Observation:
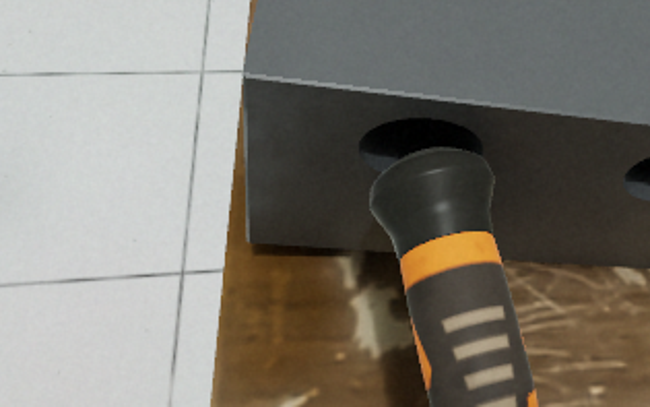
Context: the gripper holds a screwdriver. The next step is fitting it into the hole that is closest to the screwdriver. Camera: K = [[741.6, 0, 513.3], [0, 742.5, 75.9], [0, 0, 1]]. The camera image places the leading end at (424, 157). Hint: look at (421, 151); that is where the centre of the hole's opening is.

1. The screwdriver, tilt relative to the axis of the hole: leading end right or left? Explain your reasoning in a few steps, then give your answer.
Leading end at (424, 157)
30 mm back along its center line: (469, 338)
If it were straight, that would be at (418, 341)
The difference has a component of 51.1 px right
At about 6.89 px/mm, that's 51.1 / 6.89 = 7.4 mm
Its tail end leans asin(7.4 / 30) = 14° that way, so its leading end points left
Answer: Left
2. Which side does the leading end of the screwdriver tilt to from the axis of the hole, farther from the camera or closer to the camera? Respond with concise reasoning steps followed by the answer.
If it were straight, the screwdriver would be seen about 61° from end-on
It's seen about 67° from end-on
Its tail end leans 67 - 61 = 6° farther from the camera, so its leading end points closer to the camera
Answer: Closer
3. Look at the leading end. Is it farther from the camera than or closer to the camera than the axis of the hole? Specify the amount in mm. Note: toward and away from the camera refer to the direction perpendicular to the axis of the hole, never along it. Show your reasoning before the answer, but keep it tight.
Leading end at (424, 157), hole at (421, 151)
Gap along the axis ≈ 4.1 mm
Pushed straight in, it lands at (425, 136)
Its miss has a component of 15.0 px closer to the camera
Scale that way ≈ 2.93 px/mm
Offset = 15.0 / 2.93 = 5.1 mm
Answer: Closer, 5.1 mm
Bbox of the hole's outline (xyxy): [358, 118, 483, 180]
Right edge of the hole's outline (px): (483, 152)
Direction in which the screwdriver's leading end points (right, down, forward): [-0.28, -0.84, 0.46]
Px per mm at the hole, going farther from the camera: 2.8
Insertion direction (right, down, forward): [-0.04, -0.81, 0.58]
